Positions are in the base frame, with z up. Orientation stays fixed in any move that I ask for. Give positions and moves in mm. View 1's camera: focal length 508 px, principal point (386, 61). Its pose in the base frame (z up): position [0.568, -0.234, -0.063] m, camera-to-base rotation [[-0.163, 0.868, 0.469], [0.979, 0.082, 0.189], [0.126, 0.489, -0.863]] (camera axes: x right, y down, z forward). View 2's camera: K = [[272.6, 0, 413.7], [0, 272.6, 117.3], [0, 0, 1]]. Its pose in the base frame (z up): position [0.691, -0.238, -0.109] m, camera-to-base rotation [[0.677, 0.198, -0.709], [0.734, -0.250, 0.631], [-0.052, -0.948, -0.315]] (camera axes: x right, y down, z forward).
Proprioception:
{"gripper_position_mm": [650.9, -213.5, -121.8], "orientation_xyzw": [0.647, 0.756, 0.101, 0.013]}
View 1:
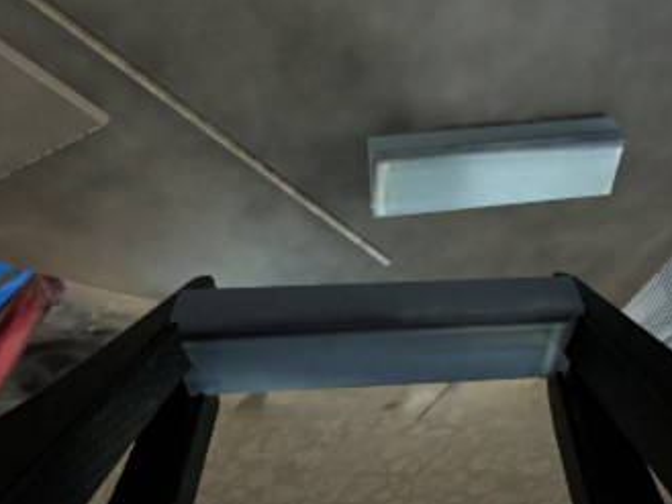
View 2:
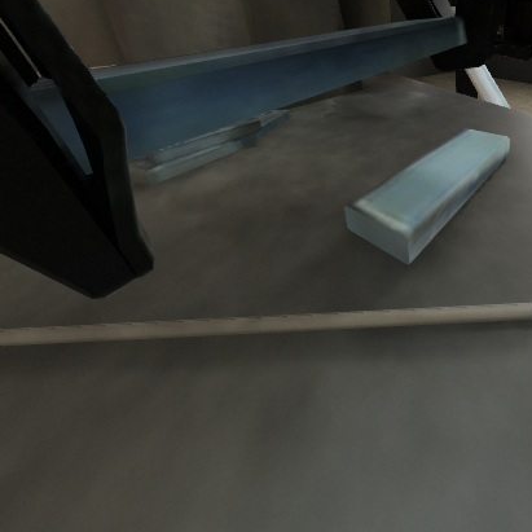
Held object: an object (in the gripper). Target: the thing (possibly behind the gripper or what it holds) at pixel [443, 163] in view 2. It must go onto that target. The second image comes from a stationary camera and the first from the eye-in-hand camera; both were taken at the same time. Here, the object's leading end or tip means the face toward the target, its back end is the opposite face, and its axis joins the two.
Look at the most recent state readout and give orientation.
[0.647, 0.756, 0.101, 0.013]
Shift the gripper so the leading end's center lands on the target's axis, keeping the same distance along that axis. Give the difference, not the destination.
[-3.9, 31.1, 0.0]
